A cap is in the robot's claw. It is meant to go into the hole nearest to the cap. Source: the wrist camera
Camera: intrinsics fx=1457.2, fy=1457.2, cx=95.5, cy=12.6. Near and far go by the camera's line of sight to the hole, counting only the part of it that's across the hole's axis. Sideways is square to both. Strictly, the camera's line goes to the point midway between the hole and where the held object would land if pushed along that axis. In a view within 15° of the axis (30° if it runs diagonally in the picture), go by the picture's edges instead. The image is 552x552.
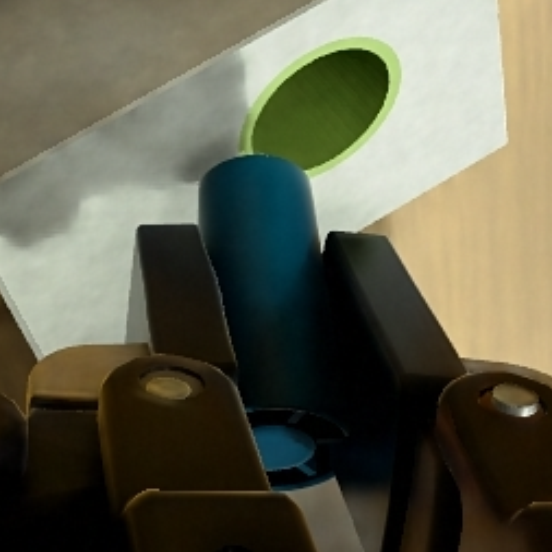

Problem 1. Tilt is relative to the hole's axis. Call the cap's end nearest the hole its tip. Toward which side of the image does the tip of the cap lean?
Right

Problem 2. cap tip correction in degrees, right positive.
-25
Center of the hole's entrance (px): [321, 112]
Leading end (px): [254, 188]
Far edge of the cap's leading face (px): [276, 220]
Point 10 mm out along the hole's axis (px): [364, 163]
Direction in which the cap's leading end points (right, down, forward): [0.03, -0.70, 0.72]
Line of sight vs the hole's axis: 55°
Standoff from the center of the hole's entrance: 7.5 mm
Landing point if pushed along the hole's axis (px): [224, 148]
